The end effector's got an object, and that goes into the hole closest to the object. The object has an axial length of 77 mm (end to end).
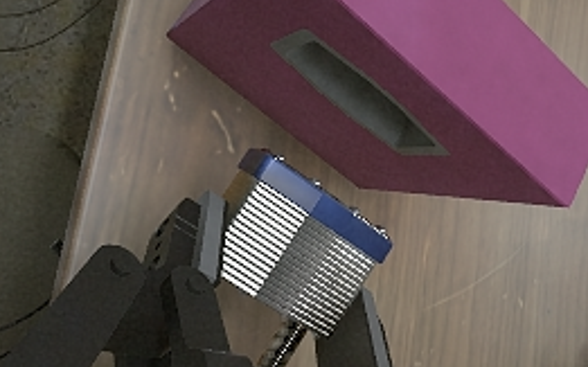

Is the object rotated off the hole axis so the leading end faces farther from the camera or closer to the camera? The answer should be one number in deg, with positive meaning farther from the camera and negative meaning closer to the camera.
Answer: -9

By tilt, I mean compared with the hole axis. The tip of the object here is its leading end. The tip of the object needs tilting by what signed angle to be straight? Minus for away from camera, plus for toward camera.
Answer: -9°

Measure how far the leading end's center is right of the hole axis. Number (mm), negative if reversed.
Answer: +6.0

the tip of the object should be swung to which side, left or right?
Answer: left

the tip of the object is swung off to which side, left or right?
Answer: right
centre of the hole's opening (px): [359, 99]
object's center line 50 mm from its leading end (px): [235, 326]
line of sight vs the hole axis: 68°
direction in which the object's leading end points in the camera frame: [0.55, -0.82, 0.16]
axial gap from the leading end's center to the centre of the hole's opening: 31.7 mm
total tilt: 9°
